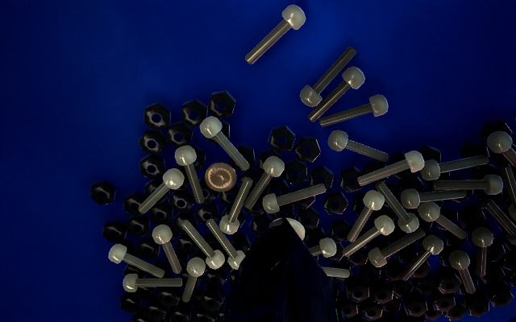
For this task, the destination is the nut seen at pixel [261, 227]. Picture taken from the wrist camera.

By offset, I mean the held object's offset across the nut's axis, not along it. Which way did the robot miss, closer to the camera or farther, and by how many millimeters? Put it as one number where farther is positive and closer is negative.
-1 mm

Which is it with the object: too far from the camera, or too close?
Too close to the camera, 1 mm.

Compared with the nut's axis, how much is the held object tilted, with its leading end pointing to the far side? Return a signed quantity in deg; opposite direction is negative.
-14

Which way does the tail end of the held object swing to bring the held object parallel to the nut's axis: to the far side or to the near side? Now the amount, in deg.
Near side, 14°

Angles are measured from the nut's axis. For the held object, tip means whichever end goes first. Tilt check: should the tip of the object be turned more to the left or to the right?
left

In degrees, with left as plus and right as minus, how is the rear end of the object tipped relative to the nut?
+11°
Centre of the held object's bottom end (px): (287, 229)
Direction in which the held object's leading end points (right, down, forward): [0.19, -0.64, 0.74]
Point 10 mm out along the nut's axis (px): (261, 246)
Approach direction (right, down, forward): [0.01, -0.44, 0.90]
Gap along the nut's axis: 4 mm
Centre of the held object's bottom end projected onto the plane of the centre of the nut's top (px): (286, 223)
